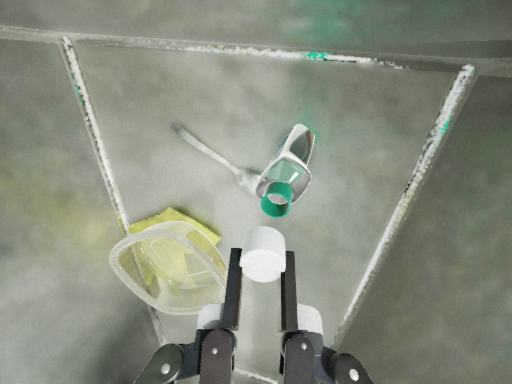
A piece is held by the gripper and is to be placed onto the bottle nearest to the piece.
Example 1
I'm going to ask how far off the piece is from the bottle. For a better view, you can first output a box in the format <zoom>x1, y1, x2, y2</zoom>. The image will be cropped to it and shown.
<zoom>180, 170, 310, 300</zoom>
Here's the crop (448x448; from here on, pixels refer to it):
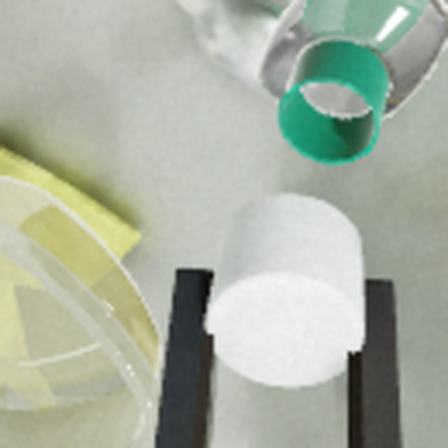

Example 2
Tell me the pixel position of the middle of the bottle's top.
(327, 122)

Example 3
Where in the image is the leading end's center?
(290, 249)

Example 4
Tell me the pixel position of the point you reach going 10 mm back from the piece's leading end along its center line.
(286, 294)

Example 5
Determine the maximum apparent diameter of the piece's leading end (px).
142

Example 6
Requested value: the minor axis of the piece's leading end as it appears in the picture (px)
108

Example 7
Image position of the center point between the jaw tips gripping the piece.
(284, 293)

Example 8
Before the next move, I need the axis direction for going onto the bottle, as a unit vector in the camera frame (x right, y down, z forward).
[0.25, -0.51, 0.83]

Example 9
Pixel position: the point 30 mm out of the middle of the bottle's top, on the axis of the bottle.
(295, 225)

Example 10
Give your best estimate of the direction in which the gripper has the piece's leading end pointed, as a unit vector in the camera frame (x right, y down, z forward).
[0.09, -0.49, 0.87]

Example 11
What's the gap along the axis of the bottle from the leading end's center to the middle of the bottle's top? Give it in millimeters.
31.4 mm

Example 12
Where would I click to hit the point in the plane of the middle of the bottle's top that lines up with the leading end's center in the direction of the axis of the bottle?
(324, 140)

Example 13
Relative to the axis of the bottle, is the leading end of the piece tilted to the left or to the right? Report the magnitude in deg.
9° left

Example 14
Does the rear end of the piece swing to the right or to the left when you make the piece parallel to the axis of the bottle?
left

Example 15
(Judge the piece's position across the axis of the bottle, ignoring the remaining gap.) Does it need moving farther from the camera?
No.

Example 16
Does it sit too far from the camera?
Yes.
